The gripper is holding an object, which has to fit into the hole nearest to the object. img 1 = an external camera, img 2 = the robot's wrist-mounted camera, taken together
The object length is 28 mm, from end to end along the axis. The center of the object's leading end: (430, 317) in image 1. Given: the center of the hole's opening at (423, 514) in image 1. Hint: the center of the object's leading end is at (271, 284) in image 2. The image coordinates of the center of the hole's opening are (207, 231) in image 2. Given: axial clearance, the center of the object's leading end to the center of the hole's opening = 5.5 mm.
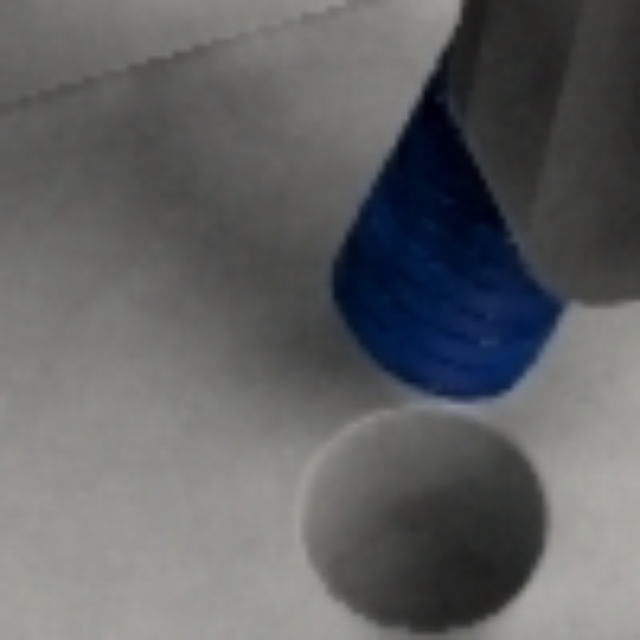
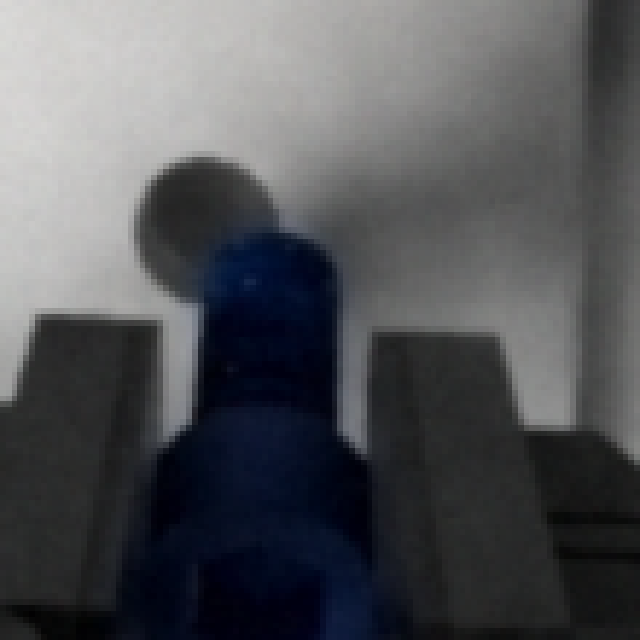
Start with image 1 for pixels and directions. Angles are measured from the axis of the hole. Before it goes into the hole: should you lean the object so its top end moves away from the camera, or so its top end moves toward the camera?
toward
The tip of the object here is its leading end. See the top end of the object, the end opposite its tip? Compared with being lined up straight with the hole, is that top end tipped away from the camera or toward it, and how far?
Away from the camera, 12 degrees.
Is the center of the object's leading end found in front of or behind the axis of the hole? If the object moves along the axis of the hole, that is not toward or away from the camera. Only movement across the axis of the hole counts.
behind
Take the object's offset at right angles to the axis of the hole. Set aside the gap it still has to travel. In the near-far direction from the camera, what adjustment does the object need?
Move it nearer the camera.
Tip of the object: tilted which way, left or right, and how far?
18° to the left
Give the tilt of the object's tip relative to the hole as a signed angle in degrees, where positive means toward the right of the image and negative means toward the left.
-18°
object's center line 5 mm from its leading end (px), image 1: (482, 223)
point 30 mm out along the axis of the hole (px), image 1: (472, 8)
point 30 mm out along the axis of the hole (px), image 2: (156, 353)
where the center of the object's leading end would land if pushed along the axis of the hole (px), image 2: (277, 263)
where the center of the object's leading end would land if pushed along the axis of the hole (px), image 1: (423, 399)
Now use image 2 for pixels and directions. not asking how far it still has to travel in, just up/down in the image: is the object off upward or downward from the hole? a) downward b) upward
a
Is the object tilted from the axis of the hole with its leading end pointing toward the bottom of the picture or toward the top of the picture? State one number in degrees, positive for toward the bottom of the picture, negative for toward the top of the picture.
-21
